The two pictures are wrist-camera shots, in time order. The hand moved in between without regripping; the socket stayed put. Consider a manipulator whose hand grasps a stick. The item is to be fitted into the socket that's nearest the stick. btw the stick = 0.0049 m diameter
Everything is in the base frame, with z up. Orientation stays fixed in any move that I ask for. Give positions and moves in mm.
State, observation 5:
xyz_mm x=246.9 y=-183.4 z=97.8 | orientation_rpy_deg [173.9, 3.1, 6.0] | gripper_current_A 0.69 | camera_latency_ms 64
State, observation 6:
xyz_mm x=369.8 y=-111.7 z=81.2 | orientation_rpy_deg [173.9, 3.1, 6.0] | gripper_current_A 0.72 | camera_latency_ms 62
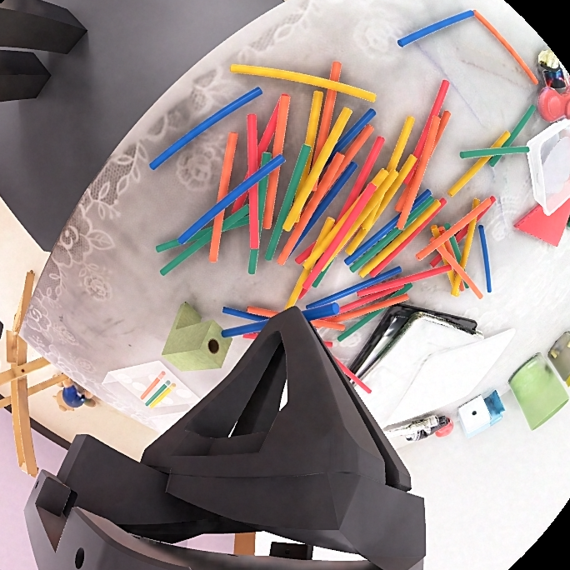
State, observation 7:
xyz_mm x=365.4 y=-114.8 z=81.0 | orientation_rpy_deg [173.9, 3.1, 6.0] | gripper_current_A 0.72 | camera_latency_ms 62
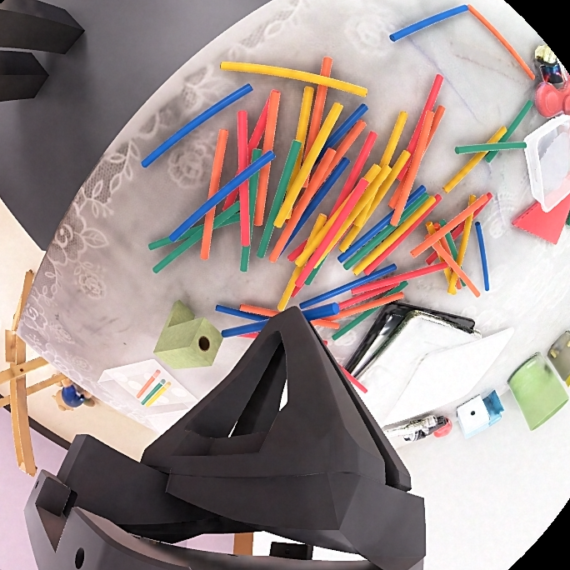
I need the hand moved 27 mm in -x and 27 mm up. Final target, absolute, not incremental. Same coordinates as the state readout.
x=338.4 y=-114.8 z=108.0
